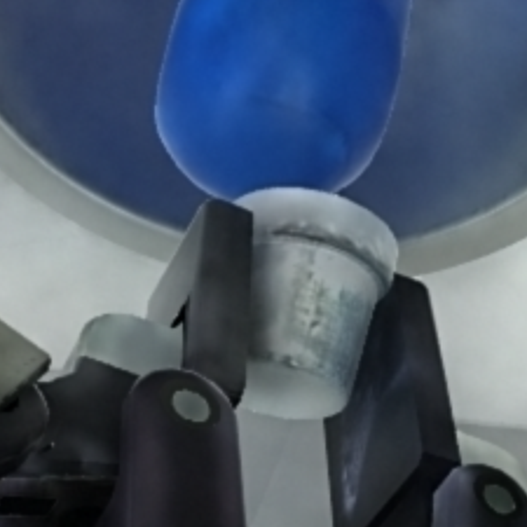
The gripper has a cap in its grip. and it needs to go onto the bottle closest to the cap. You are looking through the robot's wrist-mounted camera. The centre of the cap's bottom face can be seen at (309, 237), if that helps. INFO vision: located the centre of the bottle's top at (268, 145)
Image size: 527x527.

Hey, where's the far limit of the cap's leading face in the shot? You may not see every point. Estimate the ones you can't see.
(302, 279)
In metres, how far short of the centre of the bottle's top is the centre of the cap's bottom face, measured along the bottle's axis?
0.020 m
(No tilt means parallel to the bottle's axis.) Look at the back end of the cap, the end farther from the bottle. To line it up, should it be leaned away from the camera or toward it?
Toward it
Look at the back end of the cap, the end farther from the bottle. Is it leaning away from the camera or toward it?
Away
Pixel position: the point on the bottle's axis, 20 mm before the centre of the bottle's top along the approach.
(252, 232)
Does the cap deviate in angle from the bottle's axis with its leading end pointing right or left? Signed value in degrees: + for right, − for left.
+3.1
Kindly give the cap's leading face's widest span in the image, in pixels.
178
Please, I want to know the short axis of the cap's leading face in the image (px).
92
